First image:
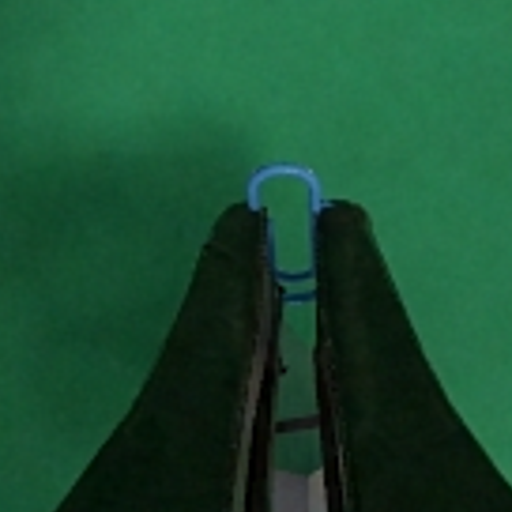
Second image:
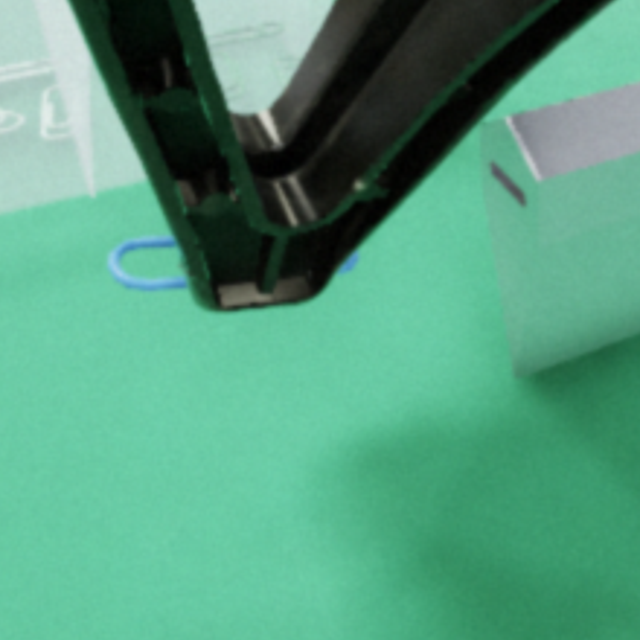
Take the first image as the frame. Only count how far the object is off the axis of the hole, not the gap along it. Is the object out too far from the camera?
Yes
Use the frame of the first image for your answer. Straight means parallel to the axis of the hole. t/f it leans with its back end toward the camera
true
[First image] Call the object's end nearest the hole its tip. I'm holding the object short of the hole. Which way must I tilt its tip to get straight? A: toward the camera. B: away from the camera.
A
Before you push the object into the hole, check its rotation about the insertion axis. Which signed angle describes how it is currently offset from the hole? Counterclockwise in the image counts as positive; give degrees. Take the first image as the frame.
-12°
